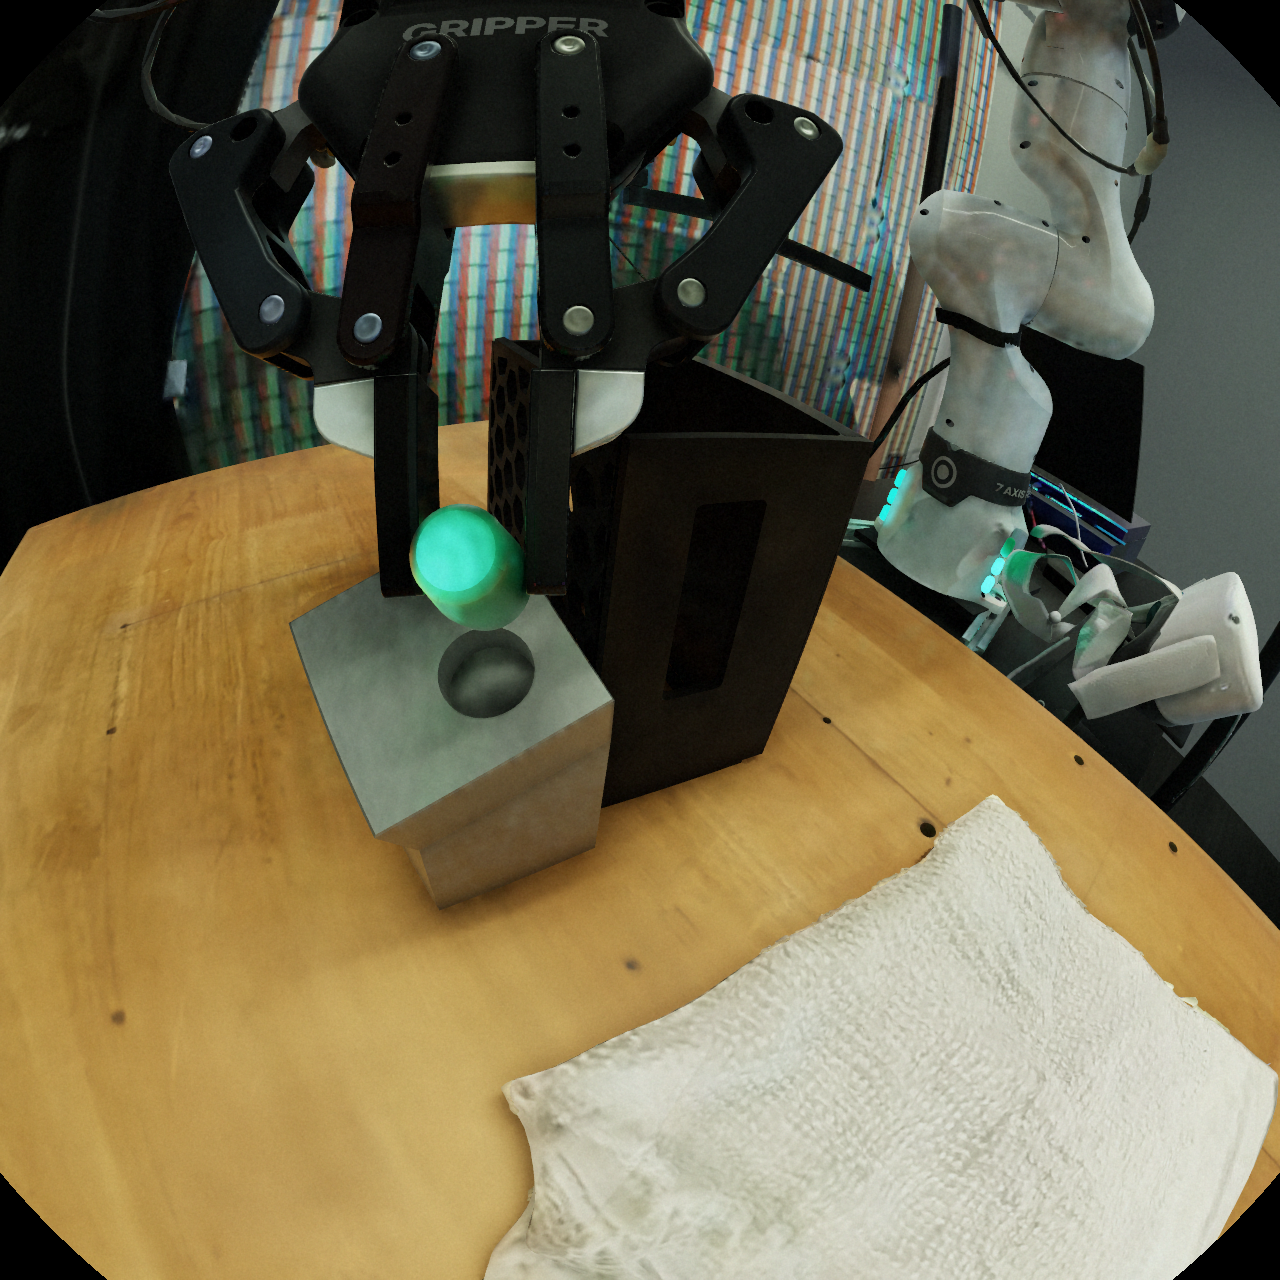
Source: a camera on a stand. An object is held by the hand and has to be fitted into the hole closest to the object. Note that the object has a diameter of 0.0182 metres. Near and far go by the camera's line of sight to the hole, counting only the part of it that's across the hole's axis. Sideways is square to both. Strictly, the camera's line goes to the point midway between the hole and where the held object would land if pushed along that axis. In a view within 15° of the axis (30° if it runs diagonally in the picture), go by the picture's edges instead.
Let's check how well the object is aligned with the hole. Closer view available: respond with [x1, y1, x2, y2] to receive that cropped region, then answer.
[220, 380, 730, 890]
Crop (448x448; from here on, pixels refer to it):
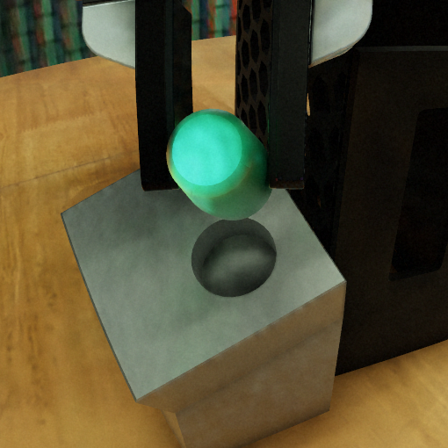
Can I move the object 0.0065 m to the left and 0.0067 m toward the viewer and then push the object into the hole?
Not yet. Tilt the object's back end 8.1 deg to the right and 22.3 deg away from the viewer, pivoting on its leading end. Then make that move, and guide it straight in.
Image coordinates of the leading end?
[233, 179]
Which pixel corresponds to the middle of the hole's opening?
[233, 255]
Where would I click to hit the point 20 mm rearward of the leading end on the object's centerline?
[215, 166]
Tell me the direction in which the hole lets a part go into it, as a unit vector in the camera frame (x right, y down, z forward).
[-0.07, 0.42, 0.91]
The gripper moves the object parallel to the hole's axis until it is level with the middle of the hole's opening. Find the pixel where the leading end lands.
[248, 224]
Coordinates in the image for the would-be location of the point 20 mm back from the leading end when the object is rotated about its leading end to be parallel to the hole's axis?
[216, 124]
